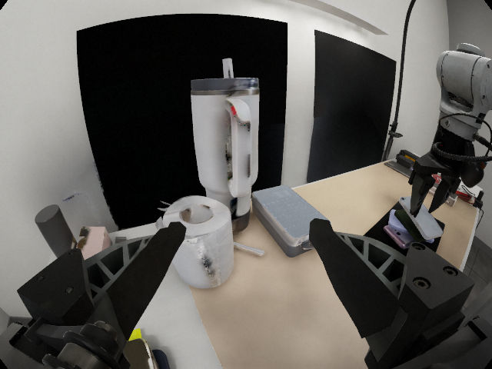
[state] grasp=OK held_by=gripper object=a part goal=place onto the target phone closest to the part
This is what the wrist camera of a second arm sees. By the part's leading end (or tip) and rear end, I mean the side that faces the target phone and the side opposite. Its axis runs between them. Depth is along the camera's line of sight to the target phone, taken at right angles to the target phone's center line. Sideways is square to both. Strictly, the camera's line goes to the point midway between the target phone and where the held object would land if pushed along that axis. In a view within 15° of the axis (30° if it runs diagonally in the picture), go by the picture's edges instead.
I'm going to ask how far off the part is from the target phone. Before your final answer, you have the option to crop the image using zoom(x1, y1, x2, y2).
zoom(350, 180, 450, 280)
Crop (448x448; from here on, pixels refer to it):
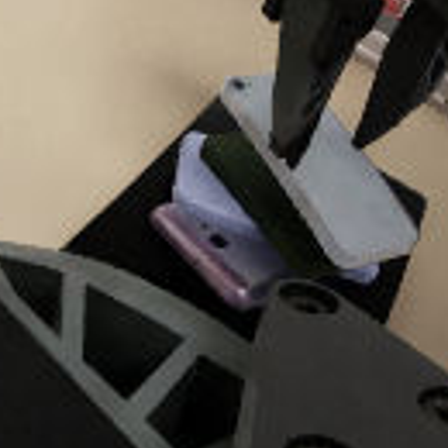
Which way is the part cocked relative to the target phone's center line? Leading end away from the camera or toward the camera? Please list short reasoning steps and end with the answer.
If it were straight, the part would be seen about 64° from end-on
It's seen about 59° from end-on
Its rear end leans 64 - 59 = 5° toward the camera, so its leading end points away from the camera
So: Away
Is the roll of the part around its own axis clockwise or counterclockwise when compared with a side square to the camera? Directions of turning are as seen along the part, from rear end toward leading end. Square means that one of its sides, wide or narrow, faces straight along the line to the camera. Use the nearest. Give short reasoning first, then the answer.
Across its leading end, its midline runs from (255,86) to (380,261)
Square to the camera, that would run from (221,100) to (408,237)
So it's rolled about 32° clockwise
So: Clockwise
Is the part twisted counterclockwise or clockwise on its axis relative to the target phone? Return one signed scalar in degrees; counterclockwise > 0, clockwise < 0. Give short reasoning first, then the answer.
Across its leading end, its midline runs from (255,86) to (380,261)
Matched to the target phone, that would run from (254,86) to (380,261)
So it's rolled about 0°
So: 0
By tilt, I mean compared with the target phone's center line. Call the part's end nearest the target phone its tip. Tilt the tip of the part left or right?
Right
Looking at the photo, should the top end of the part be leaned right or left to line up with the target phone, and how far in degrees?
Left, 5°
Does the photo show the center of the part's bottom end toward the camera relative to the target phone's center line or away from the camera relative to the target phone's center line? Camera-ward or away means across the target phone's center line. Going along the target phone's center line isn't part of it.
Toward
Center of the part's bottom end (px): (316,167)
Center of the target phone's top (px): (296,188)
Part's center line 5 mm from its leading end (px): (321,159)
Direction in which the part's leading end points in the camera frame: [0.01, 0.81, 0.59]
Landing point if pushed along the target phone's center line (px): (296,209)
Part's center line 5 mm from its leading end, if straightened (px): (320,158)
